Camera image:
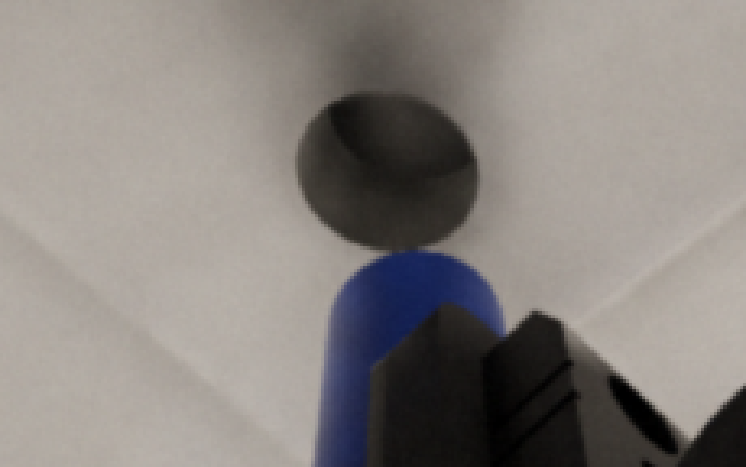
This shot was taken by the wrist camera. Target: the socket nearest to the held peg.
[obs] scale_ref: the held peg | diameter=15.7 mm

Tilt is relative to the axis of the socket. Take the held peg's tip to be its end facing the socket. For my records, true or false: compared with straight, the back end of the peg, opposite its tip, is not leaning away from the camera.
True

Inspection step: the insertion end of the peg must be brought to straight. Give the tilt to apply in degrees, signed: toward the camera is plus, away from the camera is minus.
11°

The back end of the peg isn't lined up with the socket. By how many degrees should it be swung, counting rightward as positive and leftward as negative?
-6°

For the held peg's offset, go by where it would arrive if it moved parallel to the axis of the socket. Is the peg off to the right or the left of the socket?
It's off to the right.

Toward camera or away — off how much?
7.6 mm away from the camera.

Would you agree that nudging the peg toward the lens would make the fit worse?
No
